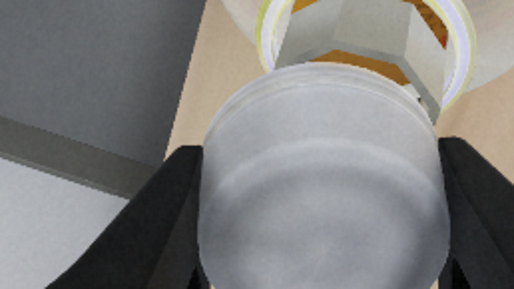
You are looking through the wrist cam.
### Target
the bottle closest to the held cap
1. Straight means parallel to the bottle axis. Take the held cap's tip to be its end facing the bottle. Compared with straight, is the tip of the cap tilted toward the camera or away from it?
The tip is tilted 7° away from the camera.

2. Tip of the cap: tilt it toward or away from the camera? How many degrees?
Toward, 7°

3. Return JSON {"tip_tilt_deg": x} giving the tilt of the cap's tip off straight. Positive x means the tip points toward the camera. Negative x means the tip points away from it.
{"tip_tilt_deg": -7}

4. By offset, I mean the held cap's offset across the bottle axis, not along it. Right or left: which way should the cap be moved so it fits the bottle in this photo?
right

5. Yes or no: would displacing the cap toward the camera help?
Yes

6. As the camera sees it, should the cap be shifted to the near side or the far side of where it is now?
the near side

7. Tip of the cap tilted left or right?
Left

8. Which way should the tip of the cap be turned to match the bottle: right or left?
Right
